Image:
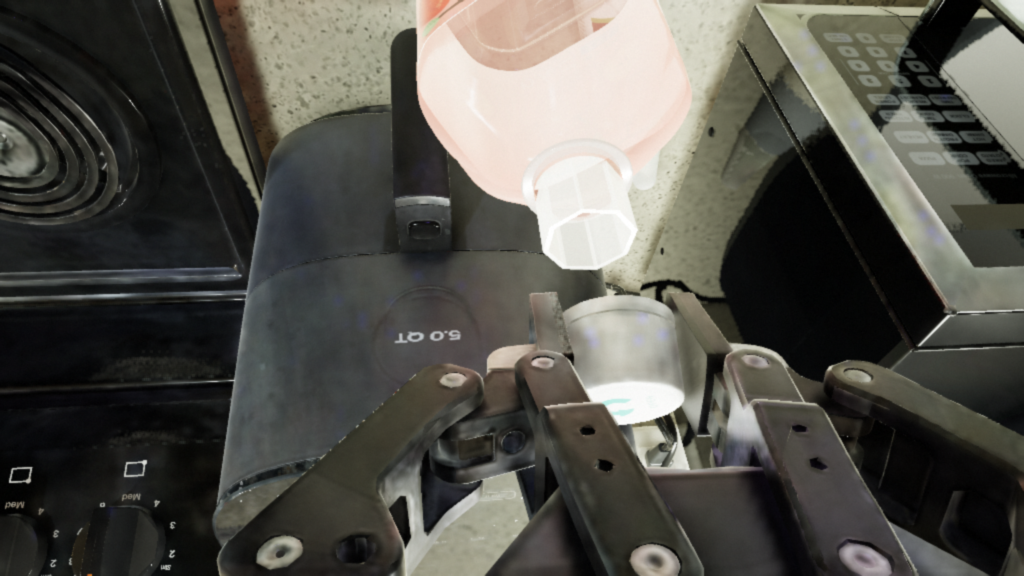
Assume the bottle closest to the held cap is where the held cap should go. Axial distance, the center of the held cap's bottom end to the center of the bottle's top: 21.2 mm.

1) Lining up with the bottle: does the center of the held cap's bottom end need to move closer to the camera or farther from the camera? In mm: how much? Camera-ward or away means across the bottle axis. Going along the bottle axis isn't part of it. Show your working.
Leading end at x=613, y=323, bottle at x=589, y=241
Gap along the axis ≈ 21.2 mm
Pushed straight on, it lands at x=599, y=262
Its miss has a component of 22.8 px farther from the camera
Scale that way ≈ 2.24 px/mm
Offset = 22.8 / 2.24 = 10.2 mm
Answer: closer, 10.2 mm

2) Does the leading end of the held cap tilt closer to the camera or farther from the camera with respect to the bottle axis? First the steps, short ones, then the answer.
Leading end at x=613, y=323
20 mm back along its center line: x=622, y=394
If it were straight, that would be at x=629, y=390
The difference has a component of 3.0 px farther from the camera
At about 1.81 px/mm, that's 3.0 / 1.81 = 1.7 mm
Its back end leans asin(1.7 / 20) = 5° that way, so its leading end points closer to the camera
Answer: closer

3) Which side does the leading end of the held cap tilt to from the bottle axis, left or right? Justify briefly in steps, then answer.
Leading end at x=613, y=323
20 mm back along its center line: x=622, y=394
If it were straight, that would be at x=629, y=390
The difference has a component of 7.8 px left
At about 4.06 px/mm, that's 7.8 / 4.06 = 1.9 mm
Its back end leans asin(1.9 / 20) = 5° that way, so its leading end points right
Answer: right
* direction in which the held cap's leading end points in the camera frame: [-0.02, -0.86, 0.52]
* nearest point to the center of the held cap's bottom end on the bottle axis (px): x=603, y=303
